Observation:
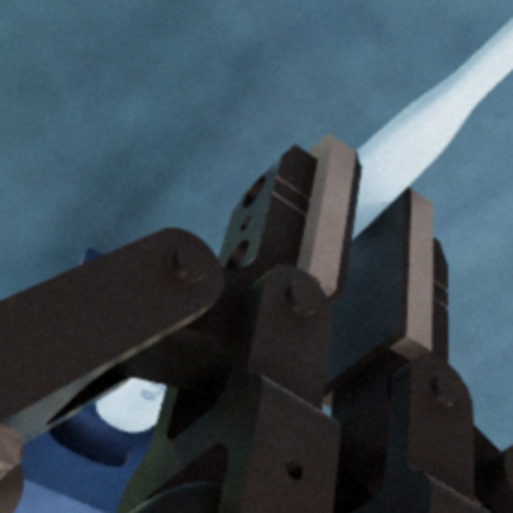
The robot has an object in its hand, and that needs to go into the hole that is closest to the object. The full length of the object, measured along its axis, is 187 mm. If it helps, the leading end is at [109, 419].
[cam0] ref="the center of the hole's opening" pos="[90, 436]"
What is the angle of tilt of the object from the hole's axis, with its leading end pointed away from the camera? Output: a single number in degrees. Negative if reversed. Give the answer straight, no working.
+10
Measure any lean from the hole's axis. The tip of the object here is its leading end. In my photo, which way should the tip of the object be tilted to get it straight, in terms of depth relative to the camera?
Toward the camera
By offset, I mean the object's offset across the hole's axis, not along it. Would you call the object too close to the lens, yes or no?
No
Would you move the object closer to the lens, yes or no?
Yes
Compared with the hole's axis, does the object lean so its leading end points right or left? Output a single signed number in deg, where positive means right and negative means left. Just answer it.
-14
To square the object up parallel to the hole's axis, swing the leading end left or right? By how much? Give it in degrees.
14 deg right
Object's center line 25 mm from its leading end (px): [168, 368]
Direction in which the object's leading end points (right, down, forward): [-0.58, 0.61, 0.54]
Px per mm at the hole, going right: 4.5
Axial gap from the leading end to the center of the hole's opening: 0.2 cm
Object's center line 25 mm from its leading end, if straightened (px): [152, 341]
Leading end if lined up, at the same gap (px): [93, 431]
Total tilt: 17 deg
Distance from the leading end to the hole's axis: 0.6 cm
